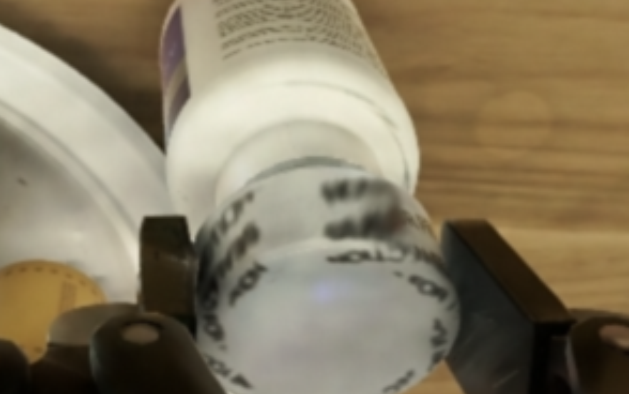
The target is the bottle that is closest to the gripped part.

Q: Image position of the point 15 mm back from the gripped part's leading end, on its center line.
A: x=324, y=323

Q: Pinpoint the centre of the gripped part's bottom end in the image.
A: x=309, y=249

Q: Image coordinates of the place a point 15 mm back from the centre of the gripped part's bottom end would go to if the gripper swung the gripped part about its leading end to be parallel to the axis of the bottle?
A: x=324, y=308

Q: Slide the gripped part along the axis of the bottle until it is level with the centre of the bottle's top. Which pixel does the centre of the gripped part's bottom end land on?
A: x=304, y=227

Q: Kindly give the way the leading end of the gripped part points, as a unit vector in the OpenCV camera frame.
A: [-0.01, -0.62, 0.79]

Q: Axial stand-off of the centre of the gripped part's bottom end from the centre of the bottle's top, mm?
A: 6.1 mm

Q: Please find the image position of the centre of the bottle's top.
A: x=310, y=237

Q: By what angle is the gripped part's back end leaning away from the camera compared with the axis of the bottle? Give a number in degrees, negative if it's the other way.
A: 11.5

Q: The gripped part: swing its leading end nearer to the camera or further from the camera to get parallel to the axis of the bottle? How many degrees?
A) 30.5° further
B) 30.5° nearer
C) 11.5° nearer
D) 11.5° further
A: D
